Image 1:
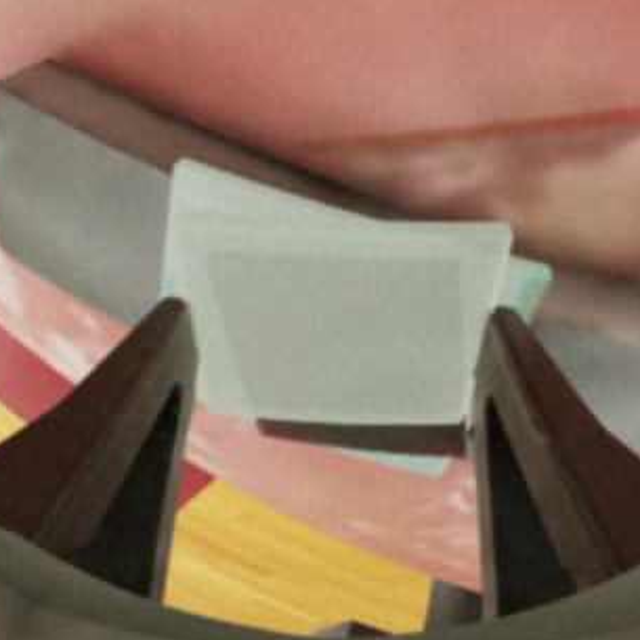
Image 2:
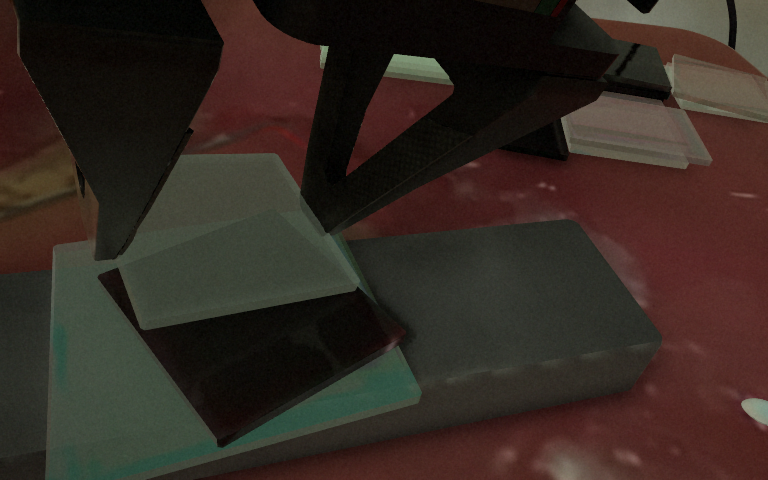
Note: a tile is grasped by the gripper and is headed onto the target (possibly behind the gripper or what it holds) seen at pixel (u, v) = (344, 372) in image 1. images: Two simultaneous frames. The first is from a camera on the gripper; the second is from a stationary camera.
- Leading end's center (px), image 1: (337, 332)
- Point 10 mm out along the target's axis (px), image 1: (331, 407)
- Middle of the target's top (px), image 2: (252, 304)
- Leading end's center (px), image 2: (221, 229)
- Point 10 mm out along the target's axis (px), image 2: (251, 274)
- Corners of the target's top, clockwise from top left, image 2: (95, 275), (273, 206), (408, 332), (220, 450)
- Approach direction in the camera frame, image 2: [-0.14, 0.75, 0.65]
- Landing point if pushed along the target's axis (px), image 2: (222, 253)
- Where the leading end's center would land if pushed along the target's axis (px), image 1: (347, 304)

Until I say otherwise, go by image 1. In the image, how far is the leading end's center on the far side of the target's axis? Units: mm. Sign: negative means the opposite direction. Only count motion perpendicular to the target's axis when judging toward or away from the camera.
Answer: -18.7

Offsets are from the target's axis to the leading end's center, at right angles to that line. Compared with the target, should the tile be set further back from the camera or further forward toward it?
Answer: Further back

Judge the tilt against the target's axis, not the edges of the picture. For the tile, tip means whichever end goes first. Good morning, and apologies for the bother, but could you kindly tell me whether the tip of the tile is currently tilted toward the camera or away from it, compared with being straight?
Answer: Toward

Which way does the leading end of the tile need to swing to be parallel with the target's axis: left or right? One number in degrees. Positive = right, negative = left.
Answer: 13.0

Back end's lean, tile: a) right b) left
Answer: a

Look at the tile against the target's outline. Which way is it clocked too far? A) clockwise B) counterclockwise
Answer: A

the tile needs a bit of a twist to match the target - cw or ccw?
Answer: ccw
